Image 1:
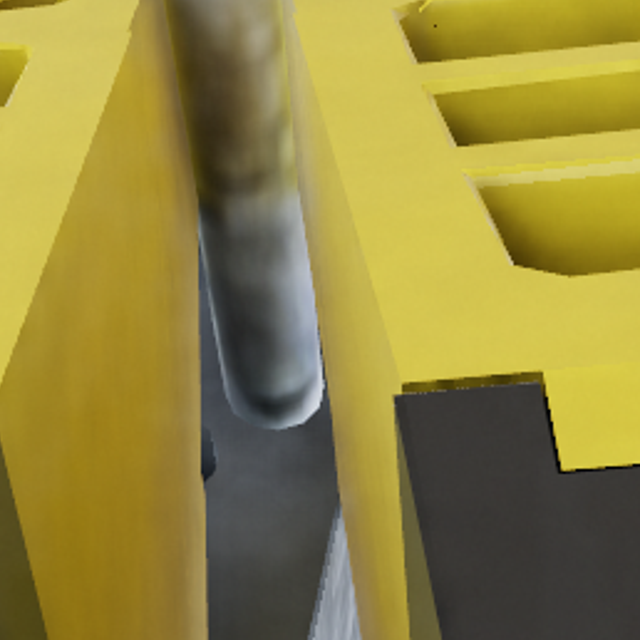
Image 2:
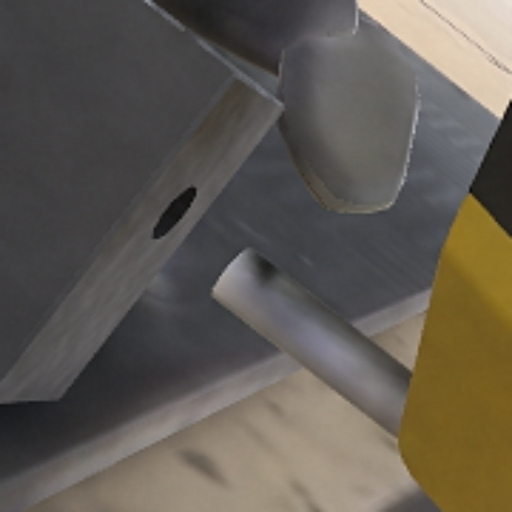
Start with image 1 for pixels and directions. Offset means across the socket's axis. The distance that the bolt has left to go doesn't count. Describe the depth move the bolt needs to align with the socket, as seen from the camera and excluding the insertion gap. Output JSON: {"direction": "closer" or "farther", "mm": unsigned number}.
{"direction": "farther", "mm": 2}
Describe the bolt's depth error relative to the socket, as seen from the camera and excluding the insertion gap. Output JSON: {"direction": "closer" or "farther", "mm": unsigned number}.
{"direction": "closer", "mm": 2}
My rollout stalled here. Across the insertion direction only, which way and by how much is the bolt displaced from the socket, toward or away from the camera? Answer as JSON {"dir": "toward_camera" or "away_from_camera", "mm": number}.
{"dir": "toward_camera", "mm": 2}
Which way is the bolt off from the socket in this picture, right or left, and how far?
Right, 7 mm
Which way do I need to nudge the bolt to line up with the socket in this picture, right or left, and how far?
Left, 7 mm
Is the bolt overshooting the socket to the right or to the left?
right
